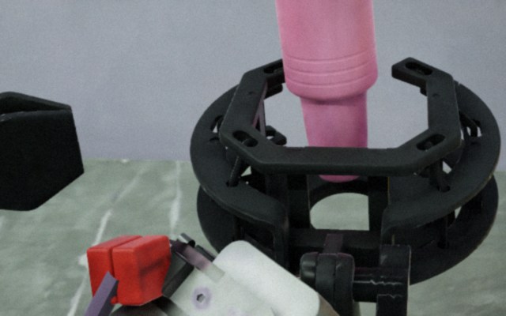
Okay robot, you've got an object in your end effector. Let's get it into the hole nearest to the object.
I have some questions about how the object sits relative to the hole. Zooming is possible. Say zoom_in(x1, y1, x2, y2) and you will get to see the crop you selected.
zoom_in(160, 0, 470, 310)
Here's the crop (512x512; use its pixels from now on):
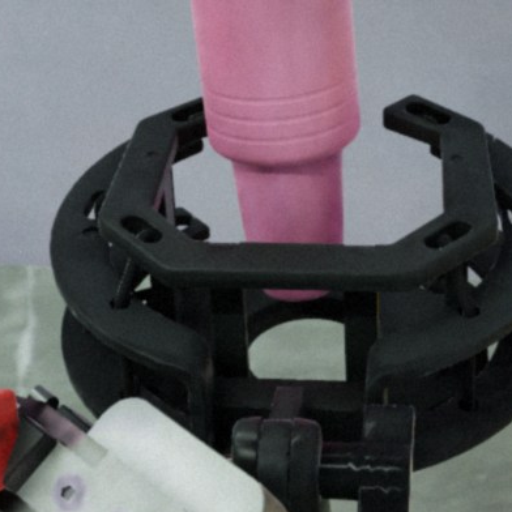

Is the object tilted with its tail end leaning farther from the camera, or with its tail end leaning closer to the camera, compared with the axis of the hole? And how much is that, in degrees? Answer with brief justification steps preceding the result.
If it were straight, the object would be seen about 54° from end-on
It's seen about 63° from end-on
Its tail end leans 63 - 54 = 9° farther from the camera, so its leading end points closer to the camera
Final answer: 9° farther

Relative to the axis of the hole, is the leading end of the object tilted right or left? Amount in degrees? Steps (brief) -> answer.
Leading end at [299, 286]
50 mm back along its center line: [278, 69]
If it were straight, that would be at [294, 86]
The difference has a component of 16.0 px left
At about 4.91 px/mm, that's 16.0 / 4.91 = 3.3 mm
Its tail end leans asin(3.3 / 50) = 4° that way, so its leading end points right
Final answer: 4° right

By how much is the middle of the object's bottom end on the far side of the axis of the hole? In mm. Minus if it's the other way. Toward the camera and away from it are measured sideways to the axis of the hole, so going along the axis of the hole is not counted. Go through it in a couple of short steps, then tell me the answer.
Leading end at [299, 286], hole at [308, 341]
Gap along the axis ≈ 11.2 mm
Pushed straight in, it lands at [301, 327]
Its miss has a component of 13.7 px farther from the camera
Scale that way ≈ 2.8 px/mm
Offset = 13.7 / 2.8 = 4.9 mm
Final answer: 4.9

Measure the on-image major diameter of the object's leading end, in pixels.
79

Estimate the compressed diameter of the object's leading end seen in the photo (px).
34

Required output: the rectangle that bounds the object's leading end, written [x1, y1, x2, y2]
[260, 269, 339, 303]

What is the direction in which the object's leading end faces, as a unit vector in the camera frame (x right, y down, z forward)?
[0.12, 0.90, 0.43]
